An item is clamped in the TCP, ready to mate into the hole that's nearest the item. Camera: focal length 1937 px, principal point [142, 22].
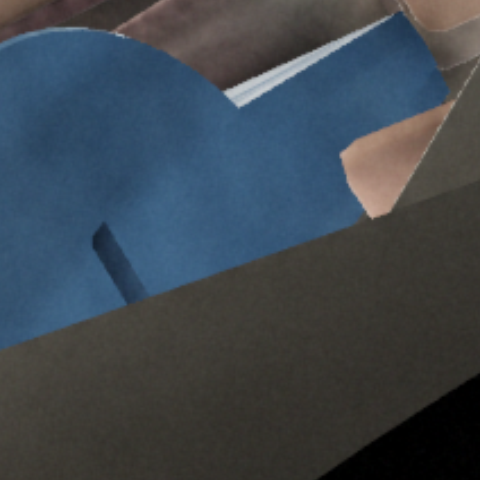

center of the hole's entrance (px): [146, 313]
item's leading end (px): [380, 234]
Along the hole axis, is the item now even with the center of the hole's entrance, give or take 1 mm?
no
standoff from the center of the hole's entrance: 22.8 mm
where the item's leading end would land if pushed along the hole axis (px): [128, 324]
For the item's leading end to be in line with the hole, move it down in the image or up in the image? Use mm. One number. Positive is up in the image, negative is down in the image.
+0.3
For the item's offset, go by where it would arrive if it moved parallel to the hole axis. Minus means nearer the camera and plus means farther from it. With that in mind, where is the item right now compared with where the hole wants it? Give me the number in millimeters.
-2.0 mm
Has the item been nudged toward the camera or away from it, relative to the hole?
Toward it
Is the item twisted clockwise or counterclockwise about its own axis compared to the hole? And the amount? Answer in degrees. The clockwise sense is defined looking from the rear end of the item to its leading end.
counterclockwise, 12 degrees
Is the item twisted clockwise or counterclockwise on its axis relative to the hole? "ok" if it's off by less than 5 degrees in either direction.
counterclockwise
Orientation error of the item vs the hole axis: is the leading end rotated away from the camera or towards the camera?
towards
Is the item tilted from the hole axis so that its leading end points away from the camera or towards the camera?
towards
